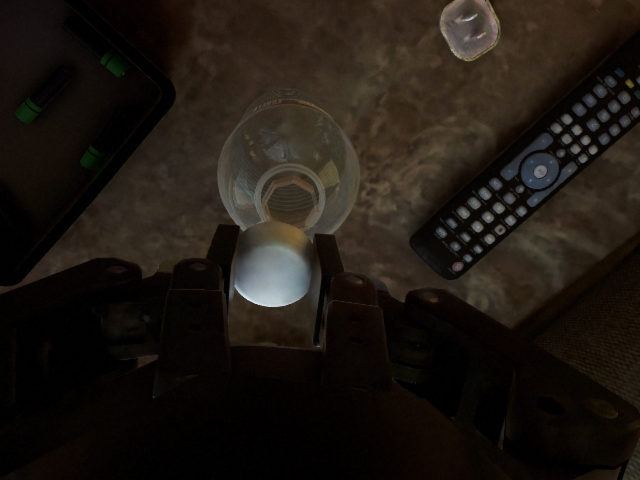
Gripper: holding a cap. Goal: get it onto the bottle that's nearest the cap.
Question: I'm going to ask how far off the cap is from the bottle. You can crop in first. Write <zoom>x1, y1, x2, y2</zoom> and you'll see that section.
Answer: <zoom>170, 120, 380, 330</zoom>
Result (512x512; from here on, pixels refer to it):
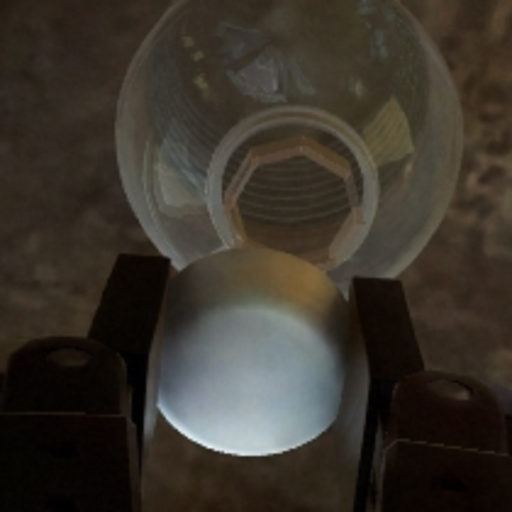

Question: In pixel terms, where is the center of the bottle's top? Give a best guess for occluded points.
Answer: [294, 214]

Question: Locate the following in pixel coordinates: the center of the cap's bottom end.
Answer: [253, 332]

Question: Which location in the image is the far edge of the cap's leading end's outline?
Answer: [254, 412]

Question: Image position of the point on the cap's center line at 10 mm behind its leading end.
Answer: [250, 377]

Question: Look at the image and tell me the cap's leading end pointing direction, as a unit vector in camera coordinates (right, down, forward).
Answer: [-0.03, -0.54, 0.84]

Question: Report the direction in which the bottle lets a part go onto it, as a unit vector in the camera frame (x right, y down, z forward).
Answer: [-0.06, -0.32, 0.95]

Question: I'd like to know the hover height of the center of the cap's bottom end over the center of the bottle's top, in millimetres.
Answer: 31.0

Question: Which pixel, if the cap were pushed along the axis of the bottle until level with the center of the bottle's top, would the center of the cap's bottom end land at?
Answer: [256, 263]

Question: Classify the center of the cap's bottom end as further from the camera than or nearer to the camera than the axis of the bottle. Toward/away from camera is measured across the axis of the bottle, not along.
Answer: Further

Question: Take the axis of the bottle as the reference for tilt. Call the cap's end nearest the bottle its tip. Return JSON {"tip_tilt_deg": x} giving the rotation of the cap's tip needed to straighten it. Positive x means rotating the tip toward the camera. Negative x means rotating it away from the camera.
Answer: {"tip_tilt_deg": -14.4}

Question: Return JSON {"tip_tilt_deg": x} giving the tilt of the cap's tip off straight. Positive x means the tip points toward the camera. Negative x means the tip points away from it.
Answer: {"tip_tilt_deg": 14.4}

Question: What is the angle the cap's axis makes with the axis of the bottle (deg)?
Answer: 14.4
